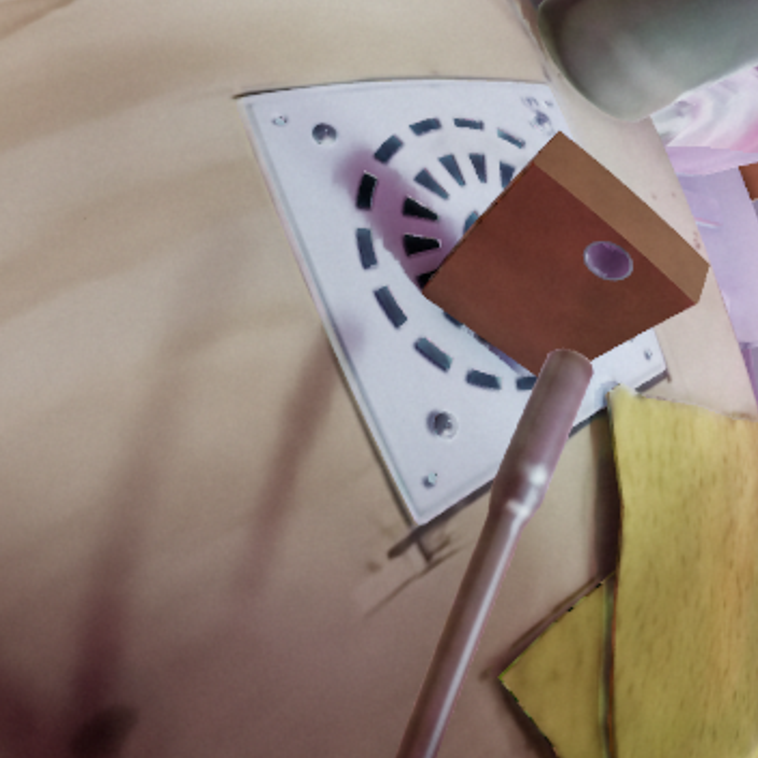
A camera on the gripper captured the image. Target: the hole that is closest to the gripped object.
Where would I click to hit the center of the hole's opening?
[607, 261]
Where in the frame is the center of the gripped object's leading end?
[571, 361]
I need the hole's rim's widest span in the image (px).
45 px
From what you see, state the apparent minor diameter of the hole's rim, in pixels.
32 px
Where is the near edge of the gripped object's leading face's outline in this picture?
[577, 350]
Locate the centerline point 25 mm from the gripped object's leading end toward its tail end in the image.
[531, 459]
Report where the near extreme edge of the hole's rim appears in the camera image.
[615, 246]
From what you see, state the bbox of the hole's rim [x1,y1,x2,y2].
[586, 243, 629, 278]
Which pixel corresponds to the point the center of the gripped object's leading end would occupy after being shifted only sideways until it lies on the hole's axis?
[562, 355]
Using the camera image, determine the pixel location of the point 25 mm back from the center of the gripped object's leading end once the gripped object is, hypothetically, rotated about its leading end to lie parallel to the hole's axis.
[531, 451]
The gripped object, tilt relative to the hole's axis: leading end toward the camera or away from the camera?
toward
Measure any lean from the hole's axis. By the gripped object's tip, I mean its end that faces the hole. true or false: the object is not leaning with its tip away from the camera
true
